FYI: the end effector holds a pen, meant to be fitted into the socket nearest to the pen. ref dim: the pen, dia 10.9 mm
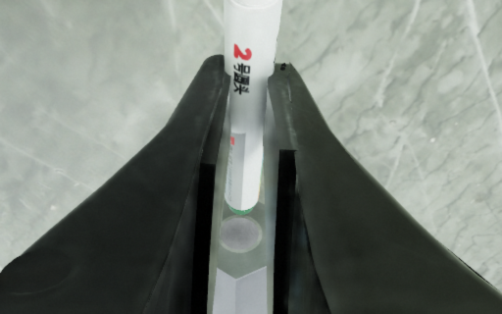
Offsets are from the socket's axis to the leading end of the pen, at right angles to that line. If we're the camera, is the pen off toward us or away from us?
away from us
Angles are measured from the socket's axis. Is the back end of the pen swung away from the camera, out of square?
No
